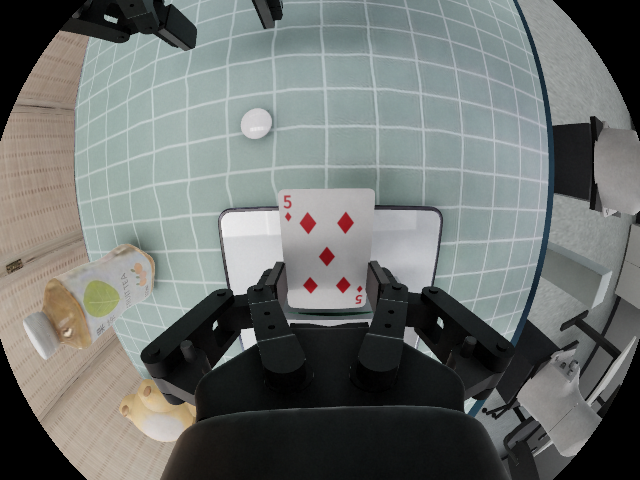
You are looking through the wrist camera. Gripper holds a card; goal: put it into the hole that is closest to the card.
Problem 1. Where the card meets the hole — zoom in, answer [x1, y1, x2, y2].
[250, 140, 470, 360]
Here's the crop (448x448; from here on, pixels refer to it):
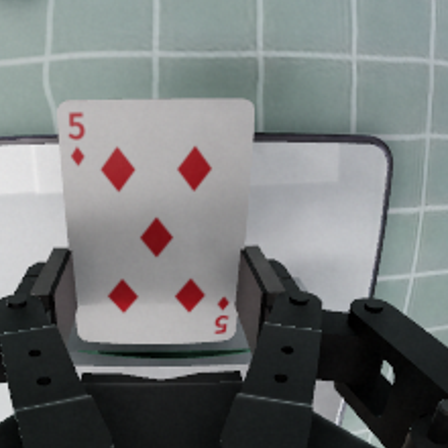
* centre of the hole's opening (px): (175, 354)
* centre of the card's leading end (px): (156, 342)
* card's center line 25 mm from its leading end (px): (156, 284)
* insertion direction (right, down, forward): [0.01, 0.96, 0.28]
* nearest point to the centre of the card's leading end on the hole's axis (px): (175, 339)
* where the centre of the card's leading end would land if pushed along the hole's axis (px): (156, 358)
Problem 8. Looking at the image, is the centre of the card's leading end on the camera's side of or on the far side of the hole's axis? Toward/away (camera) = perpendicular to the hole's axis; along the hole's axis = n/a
camera's side
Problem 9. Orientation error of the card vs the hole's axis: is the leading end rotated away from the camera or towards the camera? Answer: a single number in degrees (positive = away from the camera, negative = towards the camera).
+8
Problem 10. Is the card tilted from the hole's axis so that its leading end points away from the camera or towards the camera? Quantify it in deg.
8 deg away
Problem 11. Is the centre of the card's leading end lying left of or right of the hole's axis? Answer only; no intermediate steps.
left
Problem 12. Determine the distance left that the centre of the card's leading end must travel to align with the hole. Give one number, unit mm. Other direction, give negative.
-6.6
